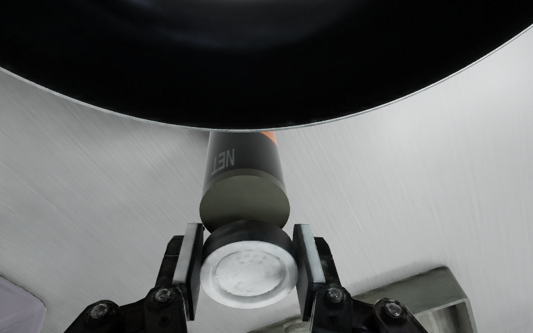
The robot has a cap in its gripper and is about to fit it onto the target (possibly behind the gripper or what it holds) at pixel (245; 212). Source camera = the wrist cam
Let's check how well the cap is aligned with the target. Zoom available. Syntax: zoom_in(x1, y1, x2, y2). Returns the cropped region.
zoom_in(170, 110, 350, 290)
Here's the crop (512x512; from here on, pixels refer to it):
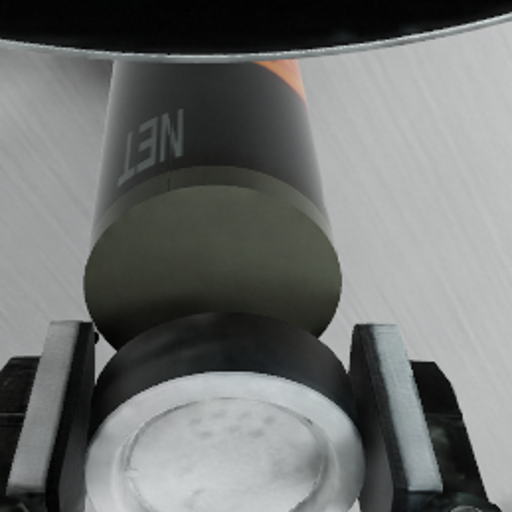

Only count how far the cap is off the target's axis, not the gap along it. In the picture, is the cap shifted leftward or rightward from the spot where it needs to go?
It's shifted rightward.

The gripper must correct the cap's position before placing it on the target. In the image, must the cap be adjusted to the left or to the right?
To the left

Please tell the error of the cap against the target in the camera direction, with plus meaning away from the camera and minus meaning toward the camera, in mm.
+14.0 mm

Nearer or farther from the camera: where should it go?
nearer
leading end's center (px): (223, 411)
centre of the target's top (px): (213, 291)
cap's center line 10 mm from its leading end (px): (225, 462)
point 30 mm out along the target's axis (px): (216, 441)
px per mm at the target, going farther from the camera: 4.9
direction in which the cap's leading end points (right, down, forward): [-0.06, -0.54, 0.84]
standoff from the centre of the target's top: 12.1 mm
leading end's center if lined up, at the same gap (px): (214, 345)
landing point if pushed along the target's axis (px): (222, 355)
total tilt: 1°
